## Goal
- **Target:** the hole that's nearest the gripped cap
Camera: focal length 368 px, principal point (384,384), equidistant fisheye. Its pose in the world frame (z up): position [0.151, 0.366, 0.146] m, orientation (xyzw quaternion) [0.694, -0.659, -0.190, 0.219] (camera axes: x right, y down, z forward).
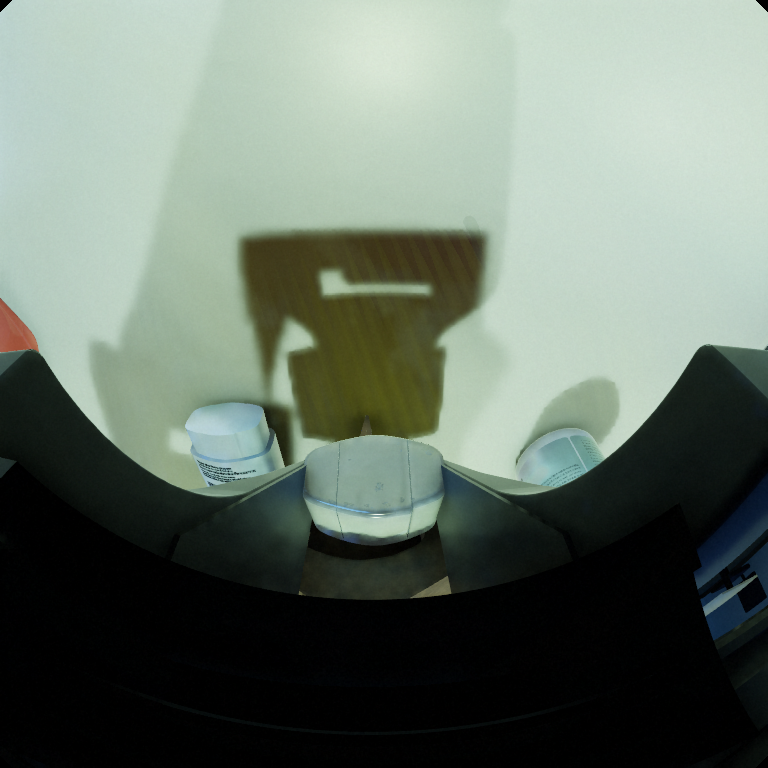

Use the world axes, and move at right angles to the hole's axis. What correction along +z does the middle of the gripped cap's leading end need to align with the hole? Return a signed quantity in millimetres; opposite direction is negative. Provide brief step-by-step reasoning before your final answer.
Move right ≈ -5.5 mm, along [0.08, -0.99, -0.08]
Move to the far side ≈ -3.5 mm, along [-0.01, 0.08, -1.00]
z: -5.5 × -0.08 + -3.5 × -1.0 = 3.9 mm
=> 3.9
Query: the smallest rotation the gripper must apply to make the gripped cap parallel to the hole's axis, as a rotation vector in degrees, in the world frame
[-1, 13, 1]
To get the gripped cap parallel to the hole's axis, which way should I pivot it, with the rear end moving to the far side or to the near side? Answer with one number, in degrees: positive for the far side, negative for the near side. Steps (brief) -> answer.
If it were straight, the gripped cap would be seen about 37° from end-on
It's seen about 24° from end-on
Its rear end leans 37 - 24 = 13° to the near side, so its leading end points to the far side
=> 13
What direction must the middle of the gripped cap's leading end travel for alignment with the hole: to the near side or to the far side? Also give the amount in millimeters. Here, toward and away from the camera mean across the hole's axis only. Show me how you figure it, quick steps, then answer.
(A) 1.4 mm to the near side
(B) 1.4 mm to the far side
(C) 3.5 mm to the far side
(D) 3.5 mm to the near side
Leading end at (374,507), hole at (361,523)
Gap along the axis ≈ 5.0 mm
Pushed straight in, it lands at (375,514)
Its miss has a component of 7.4 px to the far side
Scale that way ≈ 2.12 px/mm
Offset = 7.4 / 2.12 = 3.5 mm
=> D
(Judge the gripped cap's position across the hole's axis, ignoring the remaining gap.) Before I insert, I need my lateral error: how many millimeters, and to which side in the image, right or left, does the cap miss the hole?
5.5 mm, right
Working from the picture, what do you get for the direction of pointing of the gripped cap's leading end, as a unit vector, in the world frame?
[-0.97, -0.06, -0.22]
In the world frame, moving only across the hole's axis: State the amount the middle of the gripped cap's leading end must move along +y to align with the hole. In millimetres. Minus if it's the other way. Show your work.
Move right ≈ -5.5 mm, along [0.08, -0.99, -0.08]
Move to the far side ≈ -3.5 mm, along [-0.01, 0.08, -1.00]
y: -5.5 × -0.99 + -3.5 × 0.08 = 5.2 mm
=> 5.2
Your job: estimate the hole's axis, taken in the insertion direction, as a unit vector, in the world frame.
[-1.00, -0.08, 0.00]
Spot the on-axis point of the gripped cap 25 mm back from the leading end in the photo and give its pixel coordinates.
(373,474)
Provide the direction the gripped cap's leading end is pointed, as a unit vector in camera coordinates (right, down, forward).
[0.00, 0.69, 0.73]
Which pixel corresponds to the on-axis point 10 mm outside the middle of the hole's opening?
(359,507)
